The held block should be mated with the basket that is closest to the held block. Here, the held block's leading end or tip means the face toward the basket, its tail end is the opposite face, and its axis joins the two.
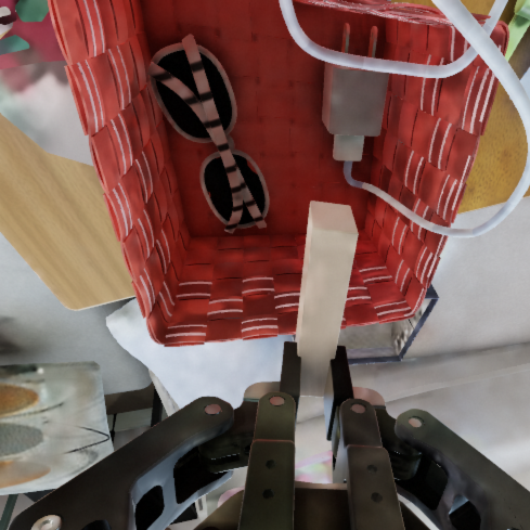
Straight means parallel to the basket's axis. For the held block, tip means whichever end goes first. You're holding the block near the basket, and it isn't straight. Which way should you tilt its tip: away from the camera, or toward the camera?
toward
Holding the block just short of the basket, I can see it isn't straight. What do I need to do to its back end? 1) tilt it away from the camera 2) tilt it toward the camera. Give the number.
1
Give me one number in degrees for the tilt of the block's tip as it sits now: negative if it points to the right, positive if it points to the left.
-6°
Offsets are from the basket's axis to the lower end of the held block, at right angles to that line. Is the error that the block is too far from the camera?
Yes
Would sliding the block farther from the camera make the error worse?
Yes
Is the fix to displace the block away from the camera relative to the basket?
No
